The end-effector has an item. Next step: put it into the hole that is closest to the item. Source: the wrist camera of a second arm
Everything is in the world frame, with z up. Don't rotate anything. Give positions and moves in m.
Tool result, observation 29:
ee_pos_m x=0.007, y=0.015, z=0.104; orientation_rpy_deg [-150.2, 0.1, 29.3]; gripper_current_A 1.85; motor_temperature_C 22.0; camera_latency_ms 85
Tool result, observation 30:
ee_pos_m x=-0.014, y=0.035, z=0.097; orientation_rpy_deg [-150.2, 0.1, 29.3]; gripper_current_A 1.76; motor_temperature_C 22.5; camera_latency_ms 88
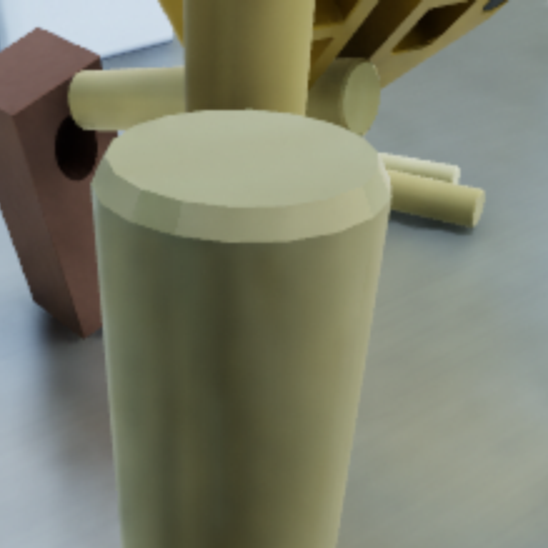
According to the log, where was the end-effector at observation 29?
x=0.007, y=0.015, z=0.104
